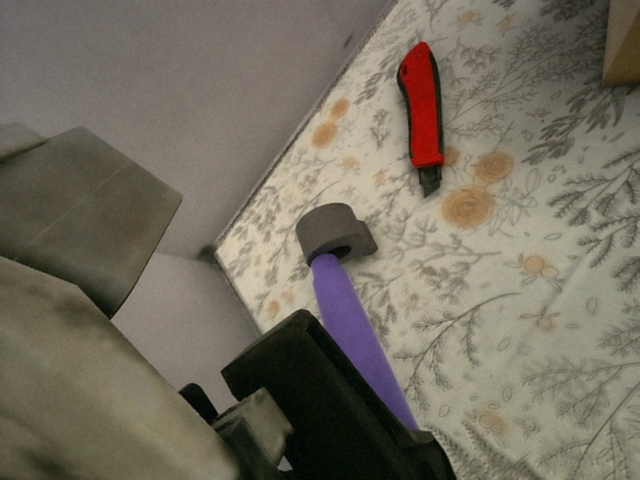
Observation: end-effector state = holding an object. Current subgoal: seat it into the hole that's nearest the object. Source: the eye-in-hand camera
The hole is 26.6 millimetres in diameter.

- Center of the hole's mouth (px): (337, 253)
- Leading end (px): (324, 263)
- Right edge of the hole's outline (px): (351, 248)
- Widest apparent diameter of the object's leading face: 28 px
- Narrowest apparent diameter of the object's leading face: 19 px
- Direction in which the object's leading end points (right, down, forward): [-0.24, -0.62, 0.75]
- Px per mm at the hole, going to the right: 1.1
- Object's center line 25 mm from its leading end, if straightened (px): (334, 289)
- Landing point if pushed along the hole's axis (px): (322, 258)
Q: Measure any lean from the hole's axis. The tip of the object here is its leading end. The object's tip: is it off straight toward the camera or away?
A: Away, by 20°.
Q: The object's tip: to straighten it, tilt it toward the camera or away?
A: Toward, by 20°.
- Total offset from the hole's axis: 14.4 mm
